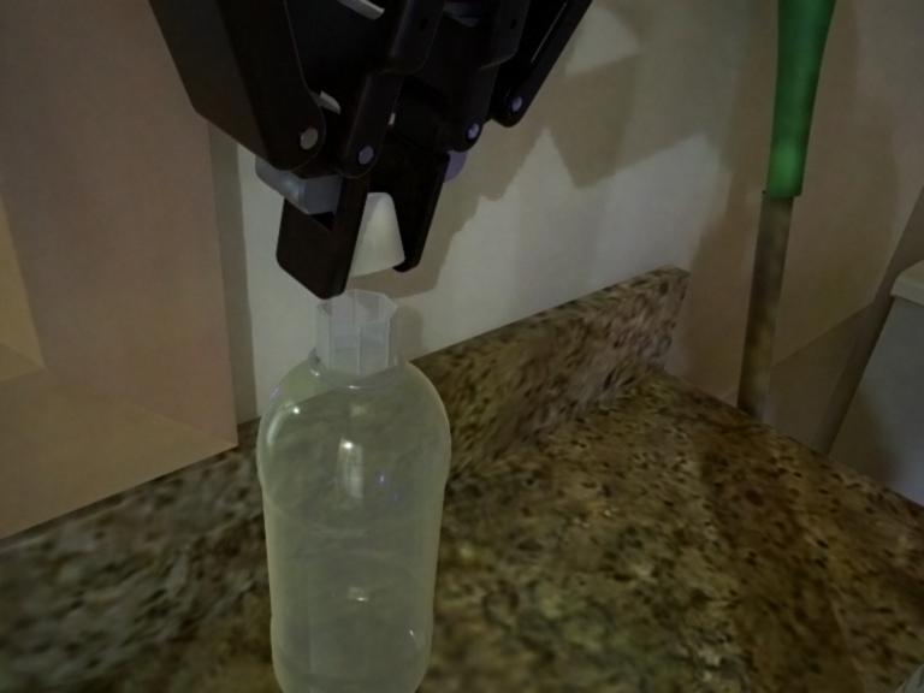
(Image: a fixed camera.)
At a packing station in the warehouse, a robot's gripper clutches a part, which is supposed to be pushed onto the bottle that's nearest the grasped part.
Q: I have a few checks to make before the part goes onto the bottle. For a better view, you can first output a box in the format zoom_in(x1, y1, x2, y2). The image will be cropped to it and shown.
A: zoom_in(250, 200, 390, 340)
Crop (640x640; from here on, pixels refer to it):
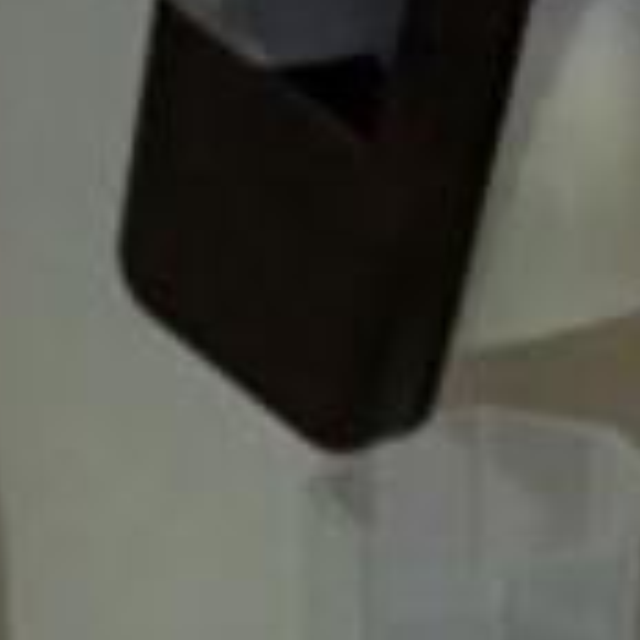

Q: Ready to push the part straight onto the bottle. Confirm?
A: Not yet. Tilt the part's rear end 12.1° right and 15.0° to the near side, pivoting on its lower end. Move the part 8.8 mm to the near side. Then guide it straight on.

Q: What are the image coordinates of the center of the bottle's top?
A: (492, 486)

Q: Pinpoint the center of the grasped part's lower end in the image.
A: (487, 311)

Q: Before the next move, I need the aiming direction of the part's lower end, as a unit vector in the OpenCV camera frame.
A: [0.16, 0.94, 0.29]

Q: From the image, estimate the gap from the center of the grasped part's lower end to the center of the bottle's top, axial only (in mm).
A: 7.7 mm

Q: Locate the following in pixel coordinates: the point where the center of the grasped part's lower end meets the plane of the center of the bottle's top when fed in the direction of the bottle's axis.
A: (486, 422)

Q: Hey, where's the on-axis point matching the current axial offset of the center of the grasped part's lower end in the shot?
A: (493, 371)

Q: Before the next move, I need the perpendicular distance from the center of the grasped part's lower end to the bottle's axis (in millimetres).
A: 8.8 mm
